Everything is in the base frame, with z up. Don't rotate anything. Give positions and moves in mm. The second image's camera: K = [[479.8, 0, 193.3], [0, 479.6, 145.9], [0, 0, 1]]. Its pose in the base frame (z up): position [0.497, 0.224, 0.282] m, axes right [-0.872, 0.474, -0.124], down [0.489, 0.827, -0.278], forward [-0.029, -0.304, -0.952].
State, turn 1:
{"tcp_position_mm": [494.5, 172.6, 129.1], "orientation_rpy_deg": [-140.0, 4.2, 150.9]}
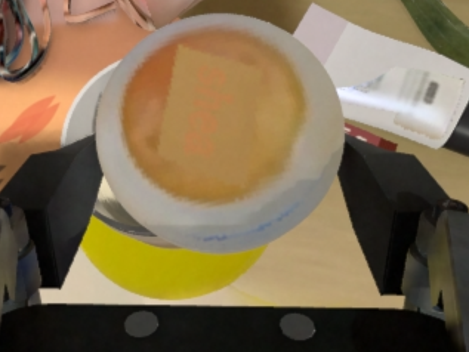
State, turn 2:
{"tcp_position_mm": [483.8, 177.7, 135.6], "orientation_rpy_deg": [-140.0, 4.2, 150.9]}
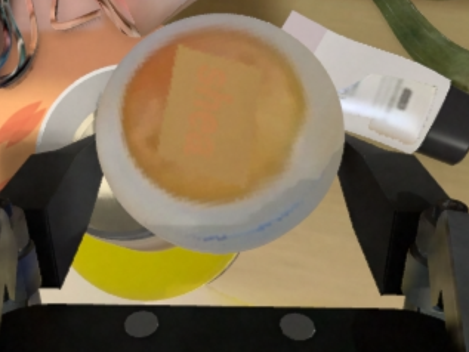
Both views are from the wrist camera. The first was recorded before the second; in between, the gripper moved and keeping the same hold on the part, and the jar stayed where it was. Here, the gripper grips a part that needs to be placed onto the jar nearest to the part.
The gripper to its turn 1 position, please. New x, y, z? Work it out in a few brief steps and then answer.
Now at [483.8, 177.7, 135.6]
Move by [10.7, -5.1, -6.5]
x: 483.8 + 10.7 = 494.5
y: 177.7 - 5.1 = 172.6
z: 135.6 - 6.5 = 129.1
Answer: [494.5, 172.6, 129.1]

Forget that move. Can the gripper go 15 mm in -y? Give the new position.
[483.8, 162.7, 135.6]
